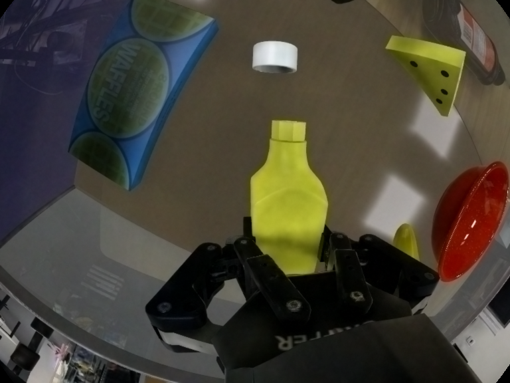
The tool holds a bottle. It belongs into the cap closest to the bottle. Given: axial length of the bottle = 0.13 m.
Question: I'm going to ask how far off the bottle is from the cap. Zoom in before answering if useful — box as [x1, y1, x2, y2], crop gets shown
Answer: [180, 30, 380, 230]
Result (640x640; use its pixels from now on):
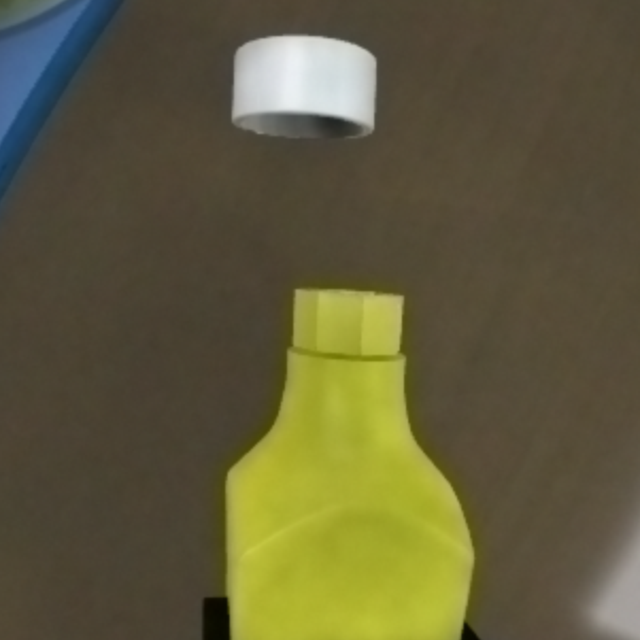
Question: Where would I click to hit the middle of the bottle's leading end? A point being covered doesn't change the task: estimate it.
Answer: (350, 291)
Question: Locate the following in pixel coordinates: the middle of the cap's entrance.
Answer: (302, 126)
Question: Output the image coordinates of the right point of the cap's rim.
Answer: (365, 129)
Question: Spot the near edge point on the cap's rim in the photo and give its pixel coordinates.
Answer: (300, 113)
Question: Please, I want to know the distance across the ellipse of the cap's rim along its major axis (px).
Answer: 124 px
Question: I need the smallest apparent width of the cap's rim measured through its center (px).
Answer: 22 px
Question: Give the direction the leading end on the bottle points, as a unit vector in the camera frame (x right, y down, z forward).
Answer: [0.02, -0.93, -0.37]
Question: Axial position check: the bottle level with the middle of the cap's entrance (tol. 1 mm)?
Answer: No
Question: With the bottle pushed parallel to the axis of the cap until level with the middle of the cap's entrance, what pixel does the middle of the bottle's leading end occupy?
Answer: (357, 132)
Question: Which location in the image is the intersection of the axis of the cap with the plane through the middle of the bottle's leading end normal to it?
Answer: (296, 289)
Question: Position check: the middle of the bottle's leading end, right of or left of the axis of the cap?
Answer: Right
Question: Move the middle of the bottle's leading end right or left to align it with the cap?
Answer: Left
